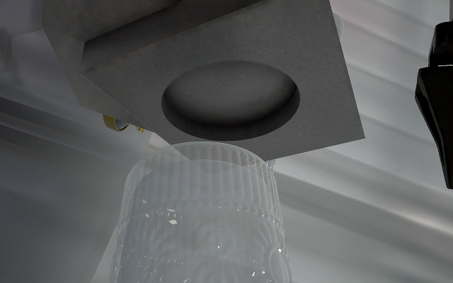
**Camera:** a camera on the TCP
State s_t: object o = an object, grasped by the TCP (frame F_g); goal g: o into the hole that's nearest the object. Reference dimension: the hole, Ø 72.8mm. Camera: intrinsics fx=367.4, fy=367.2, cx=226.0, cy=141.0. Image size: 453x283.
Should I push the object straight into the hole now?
No. Tilt the object's rear end 5.8 degrees to the far side, pivoting on its leading end. Shift the object 16.0 mm right and 5.9 mm to the near side. Then push it straight in.
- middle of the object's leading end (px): [201, 178]
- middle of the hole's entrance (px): [230, 107]
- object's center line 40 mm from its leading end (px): [201, 259]
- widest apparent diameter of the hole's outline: 139 px
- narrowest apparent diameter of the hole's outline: 80 px
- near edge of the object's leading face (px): [197, 138]
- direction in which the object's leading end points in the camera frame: [-0.04, -0.82, 0.58]
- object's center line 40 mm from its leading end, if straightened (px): [201, 261]
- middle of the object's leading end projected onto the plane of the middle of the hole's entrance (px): [201, 114]
